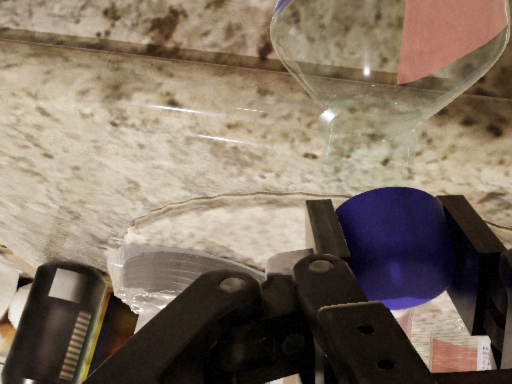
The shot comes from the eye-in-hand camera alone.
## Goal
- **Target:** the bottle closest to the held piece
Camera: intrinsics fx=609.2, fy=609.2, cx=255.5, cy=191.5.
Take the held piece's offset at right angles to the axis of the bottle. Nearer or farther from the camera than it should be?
farther

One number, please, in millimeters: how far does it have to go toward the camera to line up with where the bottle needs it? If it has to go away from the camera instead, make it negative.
+2.4 mm

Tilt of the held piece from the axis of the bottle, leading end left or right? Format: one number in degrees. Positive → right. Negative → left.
-13

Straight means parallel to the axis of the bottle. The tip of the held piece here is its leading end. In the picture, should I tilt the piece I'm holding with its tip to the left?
No

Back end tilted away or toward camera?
toward

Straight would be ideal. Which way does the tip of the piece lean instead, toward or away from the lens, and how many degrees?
Away from the lens, 15°
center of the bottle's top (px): [365, 174]
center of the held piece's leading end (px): [385, 222]
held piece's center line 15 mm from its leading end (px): [394, 269]
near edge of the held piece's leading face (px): [386, 185]
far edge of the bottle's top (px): [364, 193]
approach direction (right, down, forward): [0.19, -0.90, 0.40]
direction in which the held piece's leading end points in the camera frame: [-0.02, -0.76, 0.64]
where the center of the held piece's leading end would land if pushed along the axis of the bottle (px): [389, 181]
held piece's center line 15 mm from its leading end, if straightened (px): [379, 275]
